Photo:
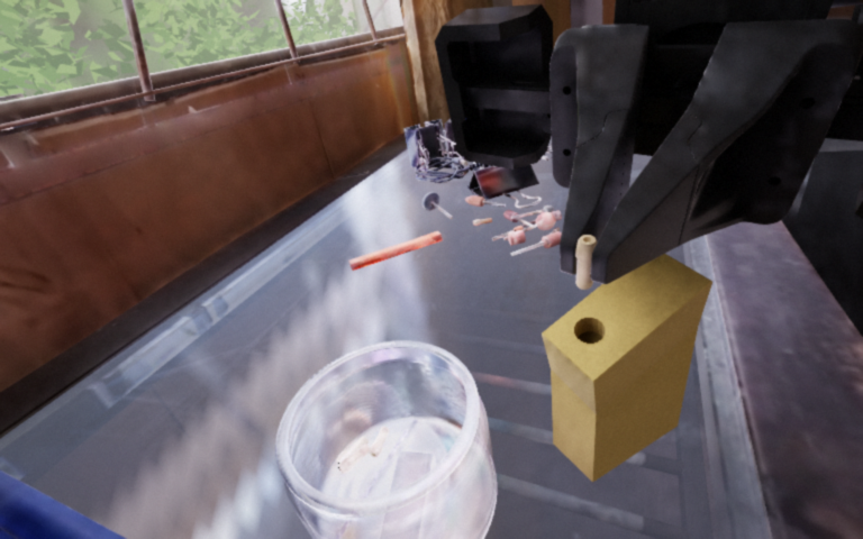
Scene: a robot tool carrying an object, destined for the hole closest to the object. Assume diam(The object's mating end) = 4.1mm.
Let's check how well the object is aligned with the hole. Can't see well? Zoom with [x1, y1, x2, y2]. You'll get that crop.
[490, 200, 660, 370]
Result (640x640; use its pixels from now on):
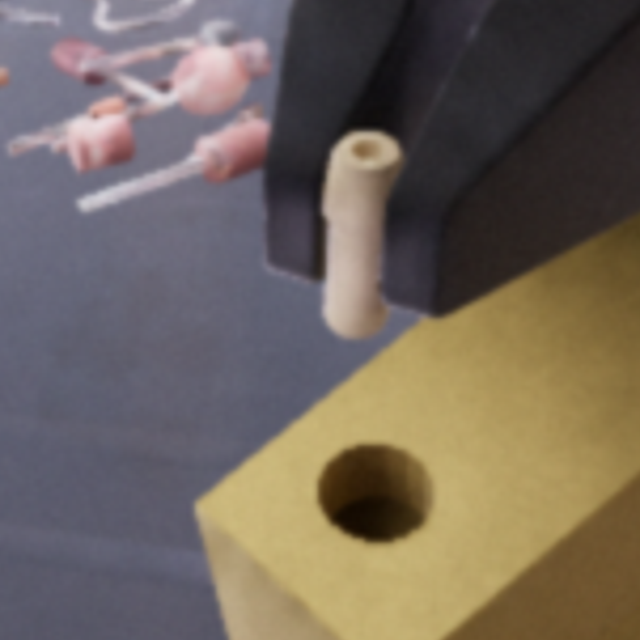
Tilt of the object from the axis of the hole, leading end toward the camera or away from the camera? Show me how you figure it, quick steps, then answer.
If it were straight, the object would be seen about 34° from end-on
It's seen about 44° from end-on
Its rear end leans 44 - 34 = 10° away from the camera, so its leading end points toward the camera
So: Toward
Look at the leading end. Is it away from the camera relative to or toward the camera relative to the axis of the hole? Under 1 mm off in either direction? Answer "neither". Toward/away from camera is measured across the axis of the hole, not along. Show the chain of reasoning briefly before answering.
Leading end at [355, 320], hole at [375, 491]
Gap along the axis ≈ 25.9 mm
Pushed straight in, it lands at [369, 496]
Its miss has a component of 4.8 px toward the camera
Scale that way ≈ 10.85 px/mm
Offset = 4.8 / 10.85 = 0.4 mm
So: neither
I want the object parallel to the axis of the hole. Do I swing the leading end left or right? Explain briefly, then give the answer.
Leading end at [355, 320]
10 mm back along its center line: [363, 214]
If it were straight, that would be at [348, 234]
The difference has a component of 16.5 px right
At about 16.31 px/mm, that's 16.5 / 16.31 = 1.0 mm
Its rear end leans asin(1.0 / 10) = 6° that way, so its leading end points left
So: Right
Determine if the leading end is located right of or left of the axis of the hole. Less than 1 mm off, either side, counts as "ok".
ok
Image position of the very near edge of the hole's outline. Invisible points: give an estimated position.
[379, 542]
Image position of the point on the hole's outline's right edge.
[435, 490]
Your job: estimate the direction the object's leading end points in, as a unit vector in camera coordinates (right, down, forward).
[0.20, 0.72, 0.66]
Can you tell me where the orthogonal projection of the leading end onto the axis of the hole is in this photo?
[361, 315]
